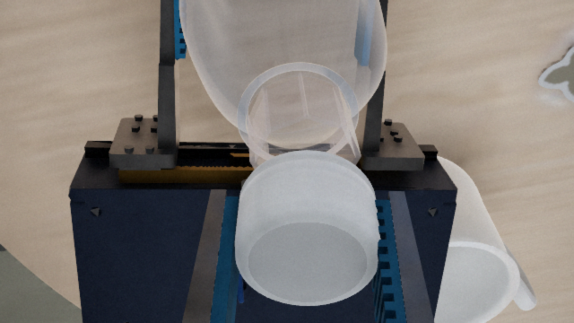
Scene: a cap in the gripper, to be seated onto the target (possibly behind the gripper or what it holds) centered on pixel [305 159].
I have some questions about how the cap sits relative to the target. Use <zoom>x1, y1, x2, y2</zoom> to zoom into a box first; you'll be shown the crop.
<zoom>190, 73, 440, 323</zoom>
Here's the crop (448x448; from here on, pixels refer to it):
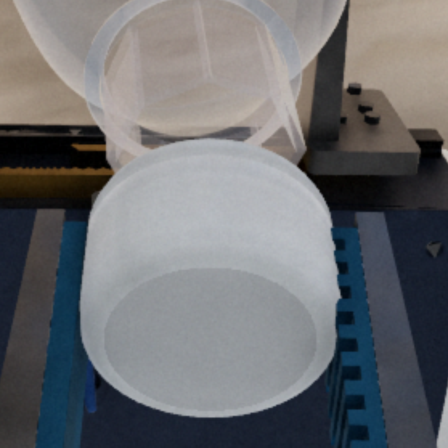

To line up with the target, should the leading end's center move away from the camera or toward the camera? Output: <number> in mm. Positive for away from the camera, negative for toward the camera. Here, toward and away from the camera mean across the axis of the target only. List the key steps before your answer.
Leading end at (209, 222), target at (206, 155)
Gap along the axis ≈ 7.4 mm
Pushed straight on, it lands at (204, 186)
Its miss has a component of 31.1 px away from the camera
Scale that way ≈ 5.37 px/mm
Offset = 31.1 / 5.37 = 5.8 mm
Answer: -5.8

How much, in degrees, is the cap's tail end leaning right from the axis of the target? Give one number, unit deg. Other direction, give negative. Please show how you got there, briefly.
Leading end at (209, 222)
20 mm back along its center line: (210, 332)
If it were straight, that would be at (225, 333)
The difference has a component of 14.9 px left
At about 8.11 px/mm, that's 14.9 / 8.11 = 1.8 mm
Its tail end leans asin(1.8 / 20) = 5° that way, so its leading end points right
Answer: -5

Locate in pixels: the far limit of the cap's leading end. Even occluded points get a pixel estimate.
(221, 302)

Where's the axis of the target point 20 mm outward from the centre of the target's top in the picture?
(221, 257)

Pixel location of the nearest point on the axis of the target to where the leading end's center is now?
(211, 190)
